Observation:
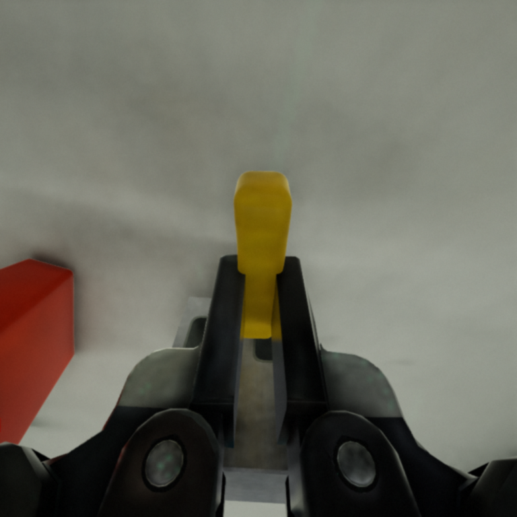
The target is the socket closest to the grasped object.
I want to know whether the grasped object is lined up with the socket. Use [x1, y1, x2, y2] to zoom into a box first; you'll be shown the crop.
[150, 190, 370, 410]
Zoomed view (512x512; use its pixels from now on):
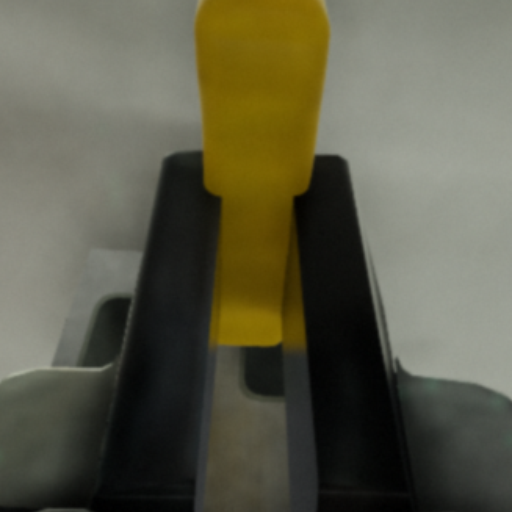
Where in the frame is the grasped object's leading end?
[246, 314]
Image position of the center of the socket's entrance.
[292, 348]
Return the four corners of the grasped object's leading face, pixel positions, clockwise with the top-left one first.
[216, 280], [281, 283], [280, 353], [208, 349]
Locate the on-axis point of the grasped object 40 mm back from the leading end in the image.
[256, 93]
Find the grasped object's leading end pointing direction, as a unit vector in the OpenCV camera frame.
[-0.03, 0.73, 0.68]
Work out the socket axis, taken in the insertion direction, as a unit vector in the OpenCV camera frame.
[-0.05, 0.78, 0.63]
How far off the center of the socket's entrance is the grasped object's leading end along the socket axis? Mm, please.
8 mm
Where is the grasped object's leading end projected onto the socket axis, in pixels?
[297, 316]
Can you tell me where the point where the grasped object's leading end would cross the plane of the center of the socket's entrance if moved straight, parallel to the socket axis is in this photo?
[244, 346]
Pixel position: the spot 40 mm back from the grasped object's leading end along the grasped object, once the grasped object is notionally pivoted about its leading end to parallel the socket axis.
[262, 78]
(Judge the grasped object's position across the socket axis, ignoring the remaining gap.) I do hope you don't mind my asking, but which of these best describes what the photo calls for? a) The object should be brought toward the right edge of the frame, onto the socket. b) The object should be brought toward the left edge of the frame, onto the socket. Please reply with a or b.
a
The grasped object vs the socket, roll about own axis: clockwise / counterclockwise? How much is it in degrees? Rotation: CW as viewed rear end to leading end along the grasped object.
0°
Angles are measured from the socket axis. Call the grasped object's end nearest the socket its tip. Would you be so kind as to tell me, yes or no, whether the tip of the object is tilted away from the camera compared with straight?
Yes
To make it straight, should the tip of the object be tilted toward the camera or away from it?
The tip should be tilted 4° toward the camera.
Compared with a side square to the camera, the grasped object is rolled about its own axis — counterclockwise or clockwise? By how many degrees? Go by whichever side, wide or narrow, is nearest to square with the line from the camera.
clockwise, 1°
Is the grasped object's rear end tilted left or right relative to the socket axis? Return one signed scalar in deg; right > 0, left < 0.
0
